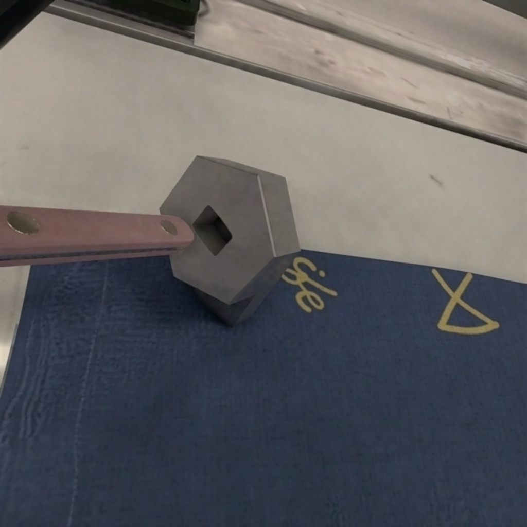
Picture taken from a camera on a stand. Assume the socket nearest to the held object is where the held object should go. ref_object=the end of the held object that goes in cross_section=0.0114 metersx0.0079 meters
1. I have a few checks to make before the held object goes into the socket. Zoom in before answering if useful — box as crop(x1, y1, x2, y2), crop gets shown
crop(80, 140, 260, 320)
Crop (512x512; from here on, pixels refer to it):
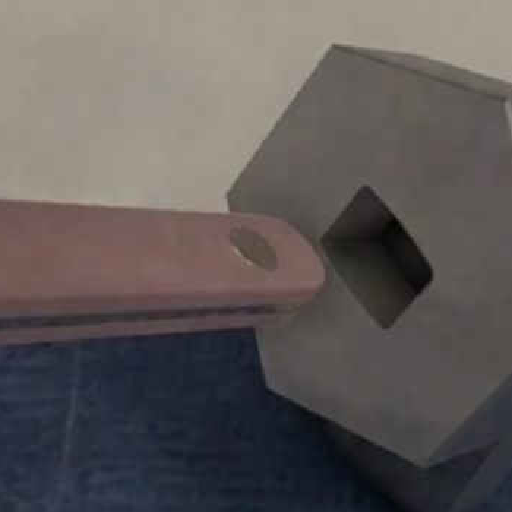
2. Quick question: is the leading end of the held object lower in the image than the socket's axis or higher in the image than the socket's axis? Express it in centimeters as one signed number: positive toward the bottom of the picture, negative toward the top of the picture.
0.0
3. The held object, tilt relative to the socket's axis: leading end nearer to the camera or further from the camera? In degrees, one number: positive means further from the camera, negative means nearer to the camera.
5
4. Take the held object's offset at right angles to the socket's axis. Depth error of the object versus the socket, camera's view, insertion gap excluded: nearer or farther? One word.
farther
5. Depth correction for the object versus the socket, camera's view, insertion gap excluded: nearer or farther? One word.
nearer
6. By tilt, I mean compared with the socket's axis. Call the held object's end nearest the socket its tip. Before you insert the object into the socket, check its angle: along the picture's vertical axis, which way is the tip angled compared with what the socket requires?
Down
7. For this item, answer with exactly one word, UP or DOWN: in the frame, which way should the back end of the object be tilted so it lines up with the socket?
DOWN
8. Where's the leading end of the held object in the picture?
[297, 269]
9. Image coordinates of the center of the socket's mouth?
[375, 257]
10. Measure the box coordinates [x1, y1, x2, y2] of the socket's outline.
[315, 179, 438, 335]
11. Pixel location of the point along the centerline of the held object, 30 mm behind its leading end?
[106, 271]
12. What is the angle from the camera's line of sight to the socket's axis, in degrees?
39°
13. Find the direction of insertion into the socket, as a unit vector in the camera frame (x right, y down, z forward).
[0.52, -0.14, 0.84]
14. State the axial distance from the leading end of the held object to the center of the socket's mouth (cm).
1.4 cm
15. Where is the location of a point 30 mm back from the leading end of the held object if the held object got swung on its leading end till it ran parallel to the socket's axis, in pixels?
[89, 293]
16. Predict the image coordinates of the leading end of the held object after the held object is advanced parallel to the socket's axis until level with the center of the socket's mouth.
[371, 260]
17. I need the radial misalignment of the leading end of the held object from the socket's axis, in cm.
0.1 cm
